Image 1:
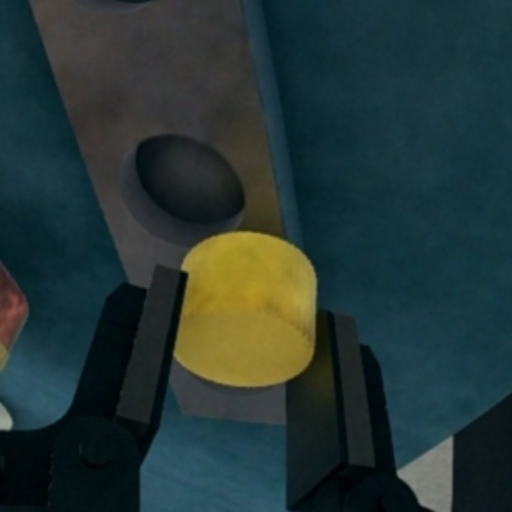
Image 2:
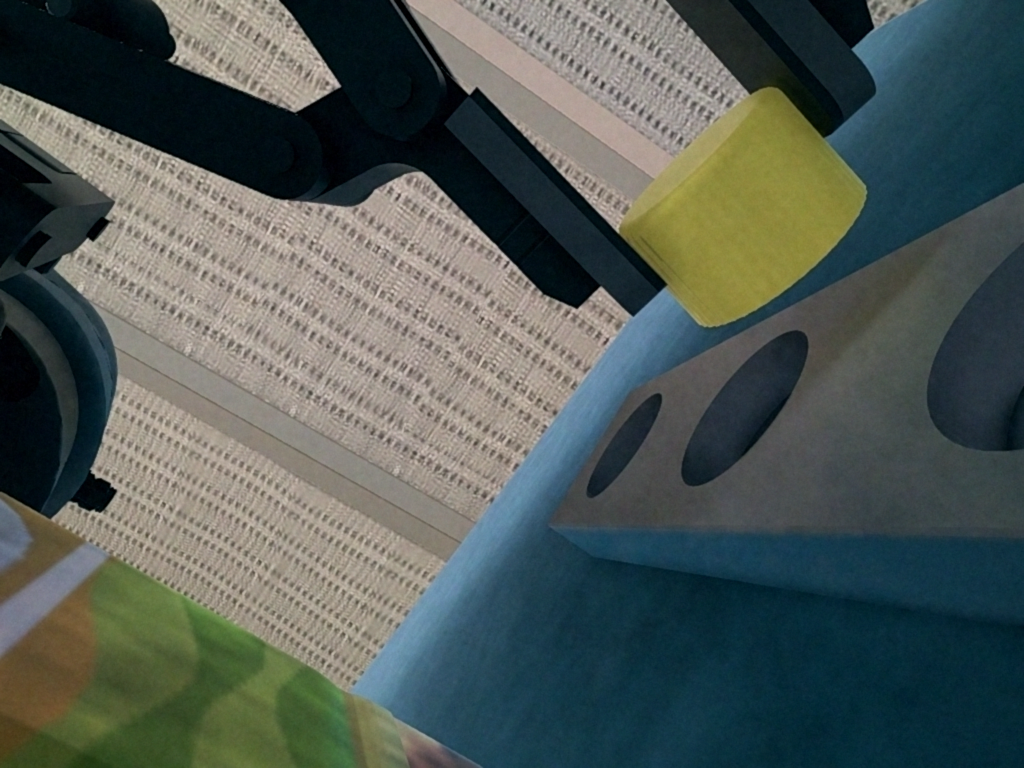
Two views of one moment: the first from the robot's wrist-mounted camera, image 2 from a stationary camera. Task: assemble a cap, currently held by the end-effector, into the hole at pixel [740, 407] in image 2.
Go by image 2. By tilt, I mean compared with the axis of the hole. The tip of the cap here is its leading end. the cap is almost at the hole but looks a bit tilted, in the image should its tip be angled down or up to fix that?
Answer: its tip should be angled up.

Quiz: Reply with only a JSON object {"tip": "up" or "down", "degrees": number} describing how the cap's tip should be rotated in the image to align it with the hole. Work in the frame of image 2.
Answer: {"tip": "up", "degrees": 11}

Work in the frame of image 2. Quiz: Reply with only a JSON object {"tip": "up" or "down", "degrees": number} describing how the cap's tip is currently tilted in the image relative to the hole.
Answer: {"tip": "down", "degrees": 11}

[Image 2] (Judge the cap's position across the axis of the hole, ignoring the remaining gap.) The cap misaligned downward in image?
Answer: No

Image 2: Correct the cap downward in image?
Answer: Yes

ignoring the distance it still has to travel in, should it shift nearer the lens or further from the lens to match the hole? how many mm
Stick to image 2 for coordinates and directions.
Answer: further from the lens, 5.2 mm

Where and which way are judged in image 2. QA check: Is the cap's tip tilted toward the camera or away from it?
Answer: The tip is tilted 5° away from the camera.

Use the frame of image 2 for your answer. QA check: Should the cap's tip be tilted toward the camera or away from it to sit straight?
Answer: The tip should be tilted 5° toward the camera.

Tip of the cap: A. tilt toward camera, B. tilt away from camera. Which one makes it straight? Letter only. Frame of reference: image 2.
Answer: A
